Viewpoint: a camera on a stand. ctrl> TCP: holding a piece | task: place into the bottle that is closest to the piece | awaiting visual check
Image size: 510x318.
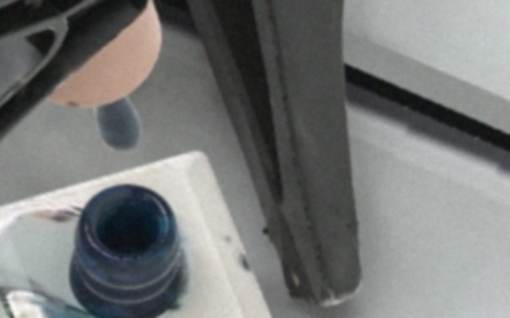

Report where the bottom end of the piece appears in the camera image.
(123, 138)

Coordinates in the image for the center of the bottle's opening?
(127, 223)

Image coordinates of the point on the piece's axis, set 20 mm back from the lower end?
(95, 61)

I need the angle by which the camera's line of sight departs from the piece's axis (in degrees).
25.5 degrees

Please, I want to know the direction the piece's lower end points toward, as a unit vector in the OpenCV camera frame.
[0.07, 0.37, 0.93]

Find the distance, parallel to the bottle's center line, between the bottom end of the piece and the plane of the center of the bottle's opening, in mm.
24.2 mm

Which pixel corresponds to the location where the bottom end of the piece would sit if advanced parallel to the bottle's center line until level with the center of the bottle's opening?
(121, 243)

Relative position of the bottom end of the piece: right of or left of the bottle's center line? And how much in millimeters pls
left, 0.7 mm

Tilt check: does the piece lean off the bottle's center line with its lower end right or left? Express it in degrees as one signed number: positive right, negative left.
8.9

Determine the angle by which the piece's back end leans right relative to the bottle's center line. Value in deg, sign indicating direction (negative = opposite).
-8.9

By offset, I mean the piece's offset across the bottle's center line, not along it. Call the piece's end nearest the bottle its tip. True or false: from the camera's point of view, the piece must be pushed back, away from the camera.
True

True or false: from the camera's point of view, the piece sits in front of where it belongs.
True

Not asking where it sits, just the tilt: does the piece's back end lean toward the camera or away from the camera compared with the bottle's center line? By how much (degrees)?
toward, 6.2 degrees

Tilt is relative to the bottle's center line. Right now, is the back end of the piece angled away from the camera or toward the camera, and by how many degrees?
Toward the camera, 6.2 degrees
